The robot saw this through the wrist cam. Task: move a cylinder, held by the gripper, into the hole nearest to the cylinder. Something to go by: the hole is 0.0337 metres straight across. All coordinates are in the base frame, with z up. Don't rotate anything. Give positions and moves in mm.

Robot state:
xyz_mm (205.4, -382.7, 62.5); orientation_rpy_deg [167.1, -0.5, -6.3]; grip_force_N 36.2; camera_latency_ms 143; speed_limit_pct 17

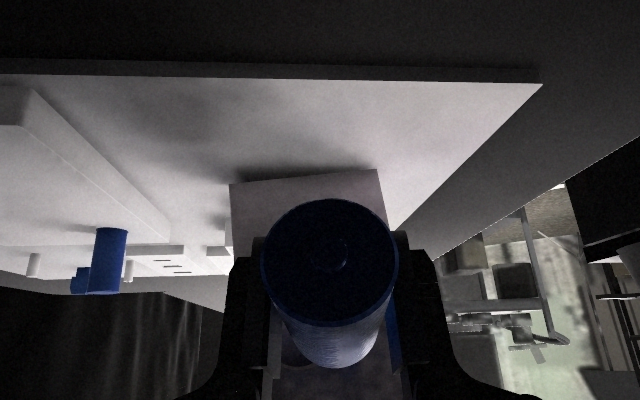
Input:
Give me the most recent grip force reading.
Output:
36.2 N
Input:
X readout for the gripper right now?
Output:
205.4
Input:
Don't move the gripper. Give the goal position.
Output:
(205.4, -382.7, 62.5)
